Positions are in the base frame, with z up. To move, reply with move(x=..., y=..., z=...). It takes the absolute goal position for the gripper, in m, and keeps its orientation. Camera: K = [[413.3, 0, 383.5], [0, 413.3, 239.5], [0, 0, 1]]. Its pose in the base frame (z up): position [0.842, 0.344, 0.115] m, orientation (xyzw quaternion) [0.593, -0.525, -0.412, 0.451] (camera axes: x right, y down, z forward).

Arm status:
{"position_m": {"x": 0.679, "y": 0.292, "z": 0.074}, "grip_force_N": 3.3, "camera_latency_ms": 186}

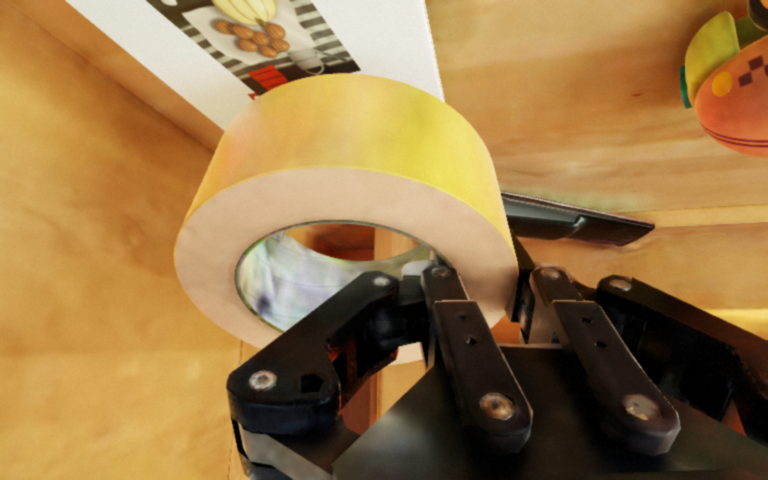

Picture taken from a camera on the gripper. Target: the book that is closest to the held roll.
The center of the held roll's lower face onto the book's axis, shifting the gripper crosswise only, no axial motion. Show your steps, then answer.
Now at {"x": 0.679, "y": 0.292, "z": 0.074}
Move by {"x": 0.005, "y": 0.017, "z": 0.000}
x: 0.679 + 0.005 = 0.684
y: 0.292 + 0.017 = 0.309
z: 0.074 + 0.000 = 0.074
So: move(x=0.684, y=0.309, z=0.074)
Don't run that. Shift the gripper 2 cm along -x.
move(x=0.659, y=0.292, z=0.074)
